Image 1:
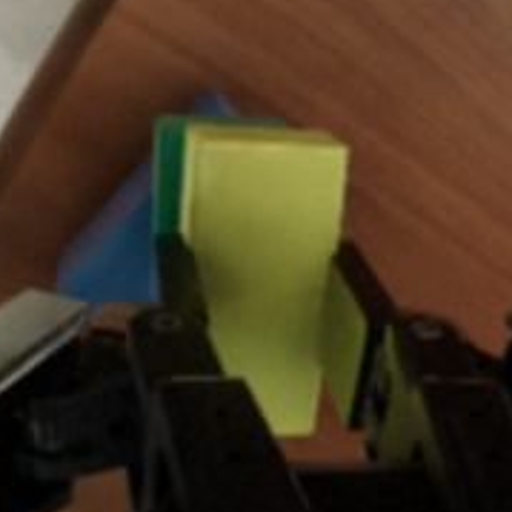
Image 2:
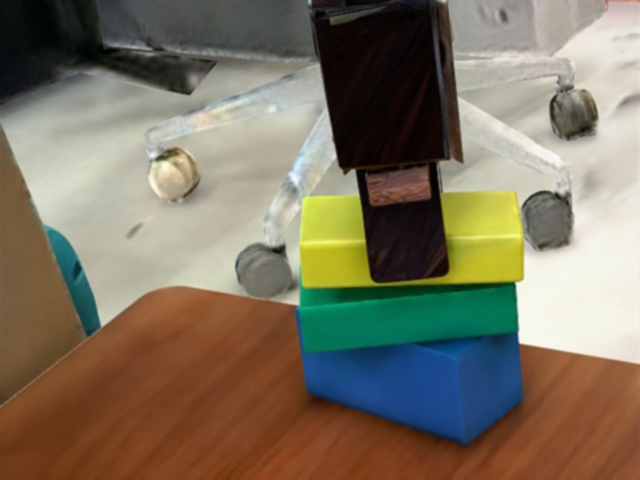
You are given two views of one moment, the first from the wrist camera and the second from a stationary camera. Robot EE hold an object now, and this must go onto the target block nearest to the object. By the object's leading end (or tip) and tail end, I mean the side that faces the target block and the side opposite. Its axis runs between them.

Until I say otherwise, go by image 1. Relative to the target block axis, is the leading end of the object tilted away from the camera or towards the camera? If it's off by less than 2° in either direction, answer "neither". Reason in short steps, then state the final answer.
If it were straight, the object would be seen about 25° from end-on
It's seen about 22° from end-on
Its tail end leans 25 - 22 = 3° towards the camera, so its leading end points away from the camera
So: away

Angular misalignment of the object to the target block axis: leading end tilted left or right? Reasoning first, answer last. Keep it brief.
Leading end at [246, 271]
10 mm back along its center line: [254, 289]
If it were straight, that would be at [253, 292]
The difference has a component of 1.9 px right
At about 5.11 px/mm, that's 1.9 / 5.11 = 0.4 mm
Its tail end leans asin(0.4 / 10) = 2° that way, so its leading end points left
So: left

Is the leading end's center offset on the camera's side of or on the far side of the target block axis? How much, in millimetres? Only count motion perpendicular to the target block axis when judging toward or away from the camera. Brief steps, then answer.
Image 1: leading end at [246, 271], target block at [220, 270]
Image 2: leading end at [411, 262], target block at [404, 274]
Let g be the gap along the axis, d the offset away from image 1's camera, and s the offset to the right in image 1
s ≈ 5.1 mm
In image 1 it looks 1.6 mm out along the axis: 0.41 g + 0.91 d - 0.03 s = 1.6
In image 2 it looks 2.9 mm out along the axis: 0.89 g - 0.15 d - 0.43 s = 2.9
Solving: g = 5.6 mm, d = -0.6 mm
So: camera's side, 0.6 mm

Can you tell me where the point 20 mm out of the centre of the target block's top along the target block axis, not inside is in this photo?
[231, 312]

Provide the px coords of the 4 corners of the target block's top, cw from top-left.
[157, 130], [297, 133], [273, 393], [150, 393]

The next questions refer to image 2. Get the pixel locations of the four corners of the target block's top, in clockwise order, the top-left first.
[298, 263], [506, 241], [517, 285], [298, 308]

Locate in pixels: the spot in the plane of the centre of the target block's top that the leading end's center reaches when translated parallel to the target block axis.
[413, 280]

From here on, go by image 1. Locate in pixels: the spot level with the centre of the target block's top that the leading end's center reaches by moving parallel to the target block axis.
[243, 261]
